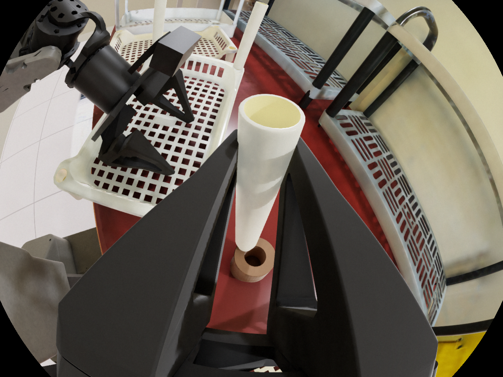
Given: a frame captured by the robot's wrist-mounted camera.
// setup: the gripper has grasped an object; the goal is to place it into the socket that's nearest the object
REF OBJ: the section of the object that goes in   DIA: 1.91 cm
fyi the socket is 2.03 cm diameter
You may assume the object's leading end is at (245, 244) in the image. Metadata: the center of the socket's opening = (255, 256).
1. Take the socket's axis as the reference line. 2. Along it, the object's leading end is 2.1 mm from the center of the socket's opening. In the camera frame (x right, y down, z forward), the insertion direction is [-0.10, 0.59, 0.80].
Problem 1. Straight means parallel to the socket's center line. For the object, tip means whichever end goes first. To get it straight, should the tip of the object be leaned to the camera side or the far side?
Lean it 5° to the camera side.
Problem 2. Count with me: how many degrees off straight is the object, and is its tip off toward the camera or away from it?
5 degrees, away from the camera.
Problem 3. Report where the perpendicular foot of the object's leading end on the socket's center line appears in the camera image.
(255, 255)
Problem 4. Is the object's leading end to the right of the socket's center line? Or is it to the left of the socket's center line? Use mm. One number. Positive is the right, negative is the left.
-12.2
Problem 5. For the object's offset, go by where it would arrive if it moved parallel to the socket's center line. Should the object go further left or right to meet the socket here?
right
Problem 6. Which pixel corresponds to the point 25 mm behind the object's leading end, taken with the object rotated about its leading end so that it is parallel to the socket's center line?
(247, 233)
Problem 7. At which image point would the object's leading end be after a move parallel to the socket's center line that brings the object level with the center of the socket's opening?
(245, 244)
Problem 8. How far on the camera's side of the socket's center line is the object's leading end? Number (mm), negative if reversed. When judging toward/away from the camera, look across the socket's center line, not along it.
-7.9
